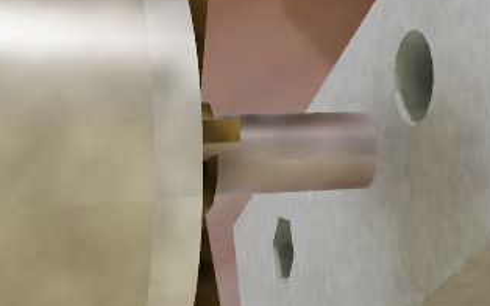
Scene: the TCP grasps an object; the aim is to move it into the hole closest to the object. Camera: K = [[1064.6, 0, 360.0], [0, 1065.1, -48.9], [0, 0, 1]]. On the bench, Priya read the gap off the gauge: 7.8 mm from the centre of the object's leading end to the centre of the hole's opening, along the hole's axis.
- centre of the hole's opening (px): x=412, y=77
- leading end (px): x=363, y=149
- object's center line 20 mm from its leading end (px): x=212, y=155
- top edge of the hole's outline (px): x=413, y=29
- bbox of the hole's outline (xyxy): [393, 29, 433, 125]
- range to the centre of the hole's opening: 14.6 cm
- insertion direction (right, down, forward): [0.93, 0.07, 0.36]
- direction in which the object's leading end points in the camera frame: [0.93, 0.03, 0.36]
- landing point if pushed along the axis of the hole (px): x=417, y=149
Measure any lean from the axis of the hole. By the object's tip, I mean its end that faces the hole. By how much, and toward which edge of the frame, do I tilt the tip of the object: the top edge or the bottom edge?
2° toward the bottom edge
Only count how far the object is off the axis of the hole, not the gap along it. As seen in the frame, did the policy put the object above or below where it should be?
Below
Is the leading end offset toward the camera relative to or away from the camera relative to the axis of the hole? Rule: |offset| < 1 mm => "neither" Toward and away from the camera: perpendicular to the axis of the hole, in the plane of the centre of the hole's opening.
toward
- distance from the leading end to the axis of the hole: 9.8 mm
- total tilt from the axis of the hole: 2°
